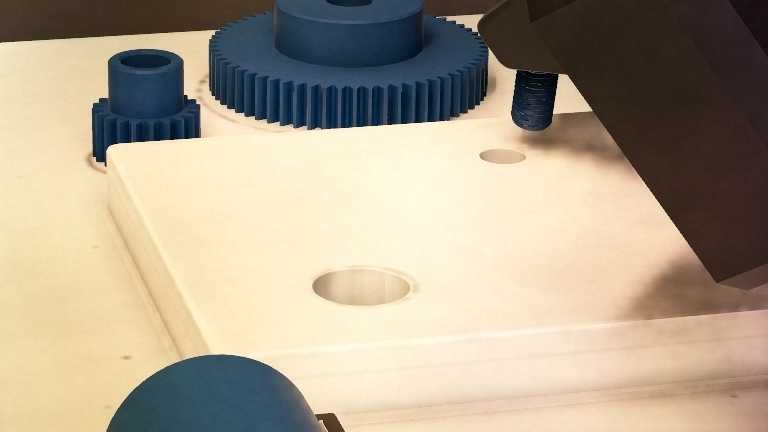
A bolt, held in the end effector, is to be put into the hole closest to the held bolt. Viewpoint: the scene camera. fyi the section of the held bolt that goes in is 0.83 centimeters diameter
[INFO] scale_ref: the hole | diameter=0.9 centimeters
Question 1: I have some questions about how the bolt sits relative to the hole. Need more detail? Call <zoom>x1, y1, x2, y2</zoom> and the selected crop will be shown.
<zoom>410, 20, 590, 200</zoom>
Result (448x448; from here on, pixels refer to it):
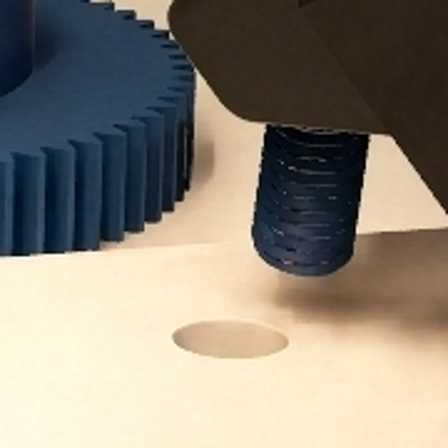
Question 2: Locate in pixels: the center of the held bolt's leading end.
(301, 244)
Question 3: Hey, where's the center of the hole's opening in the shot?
(230, 337)
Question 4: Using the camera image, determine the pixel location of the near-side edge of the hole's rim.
(229, 357)
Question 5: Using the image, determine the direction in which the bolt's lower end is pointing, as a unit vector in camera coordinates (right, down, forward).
[-0.08, 0.78, 0.63]
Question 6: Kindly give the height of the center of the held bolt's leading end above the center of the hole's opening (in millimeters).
5.8 mm
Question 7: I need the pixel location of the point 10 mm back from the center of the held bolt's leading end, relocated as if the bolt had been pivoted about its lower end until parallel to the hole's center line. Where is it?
(306, 124)
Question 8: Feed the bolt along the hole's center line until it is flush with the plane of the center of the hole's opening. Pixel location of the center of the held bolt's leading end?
(298, 313)
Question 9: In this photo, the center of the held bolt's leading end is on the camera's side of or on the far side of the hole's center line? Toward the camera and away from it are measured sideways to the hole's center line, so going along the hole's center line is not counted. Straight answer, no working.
far side
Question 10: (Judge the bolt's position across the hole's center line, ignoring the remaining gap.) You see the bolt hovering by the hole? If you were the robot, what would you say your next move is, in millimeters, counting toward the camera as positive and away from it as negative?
+6.3 mm
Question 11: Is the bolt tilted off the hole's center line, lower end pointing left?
yes
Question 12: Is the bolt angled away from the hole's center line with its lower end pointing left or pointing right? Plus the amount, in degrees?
left, 4 degrees
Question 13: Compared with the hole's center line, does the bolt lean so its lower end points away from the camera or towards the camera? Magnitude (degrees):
away, 18 degrees
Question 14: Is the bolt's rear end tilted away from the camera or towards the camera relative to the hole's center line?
towards
